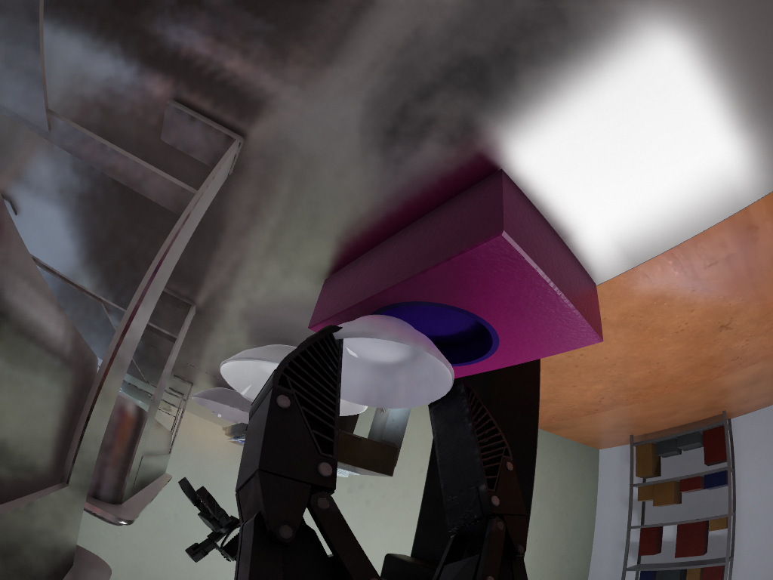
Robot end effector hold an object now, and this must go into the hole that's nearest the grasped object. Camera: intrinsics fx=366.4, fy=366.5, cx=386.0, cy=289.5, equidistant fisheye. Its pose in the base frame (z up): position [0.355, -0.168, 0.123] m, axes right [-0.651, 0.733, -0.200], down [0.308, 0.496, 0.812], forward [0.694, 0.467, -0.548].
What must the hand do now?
Swing the object's tail end 5° to the left and 7° away from the viewer, pivoting on its leading end. Move the object 0.0248 m to the right and 0.0068 m away from the viewer. Then push it straight in.
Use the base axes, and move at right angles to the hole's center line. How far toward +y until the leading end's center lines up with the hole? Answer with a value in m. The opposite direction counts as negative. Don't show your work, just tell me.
0.0234
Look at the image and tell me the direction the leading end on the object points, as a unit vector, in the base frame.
[0.15, 0.01, -0.99]
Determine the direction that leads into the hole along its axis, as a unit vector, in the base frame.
[0.00, 0.00, -1.00]
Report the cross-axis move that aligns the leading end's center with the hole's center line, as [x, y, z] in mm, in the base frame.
[-10.5, 23.4, 0.0]
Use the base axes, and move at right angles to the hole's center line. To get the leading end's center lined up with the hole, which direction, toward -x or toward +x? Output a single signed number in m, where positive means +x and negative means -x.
-0.0105
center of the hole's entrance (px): [431, 339]
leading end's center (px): [382, 336]
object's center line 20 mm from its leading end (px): [377, 371]
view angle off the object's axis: 57°
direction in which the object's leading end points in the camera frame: [0.11, -0.75, 0.65]
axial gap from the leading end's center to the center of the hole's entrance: 0.0072 m
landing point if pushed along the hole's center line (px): [385, 323]
